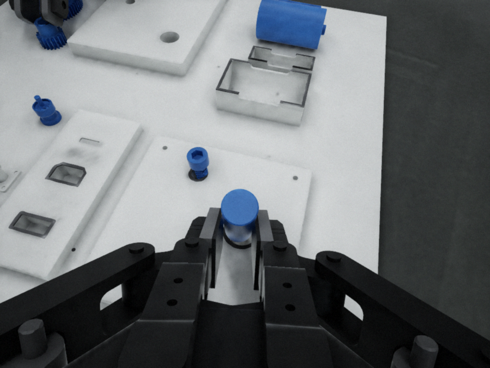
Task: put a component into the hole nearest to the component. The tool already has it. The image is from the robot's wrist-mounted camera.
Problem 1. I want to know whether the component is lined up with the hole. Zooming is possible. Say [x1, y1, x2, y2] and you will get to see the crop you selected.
[200, 170, 310, 280]
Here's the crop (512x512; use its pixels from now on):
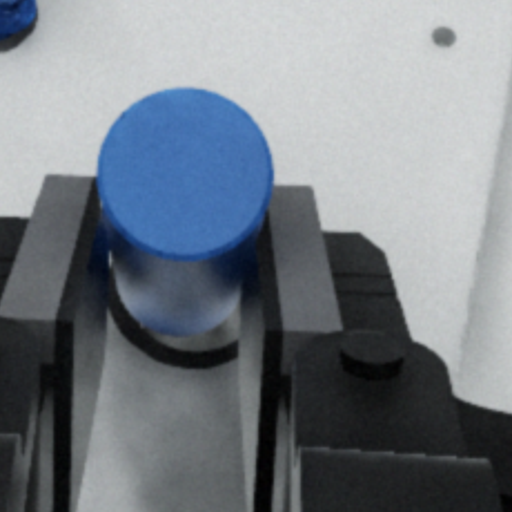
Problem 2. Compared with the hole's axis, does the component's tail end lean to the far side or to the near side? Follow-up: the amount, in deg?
Near side, 15 degrees
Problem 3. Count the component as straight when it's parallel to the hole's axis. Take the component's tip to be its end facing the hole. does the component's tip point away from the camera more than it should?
yes
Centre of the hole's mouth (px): [196, 284]
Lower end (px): [180, 271]
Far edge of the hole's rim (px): [198, 221]
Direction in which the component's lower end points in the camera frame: [-0.02, 0.31, 0.95]
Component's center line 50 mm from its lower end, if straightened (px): [186, 43]
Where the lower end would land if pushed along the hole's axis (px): [180, 282]
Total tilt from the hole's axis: 15 degrees
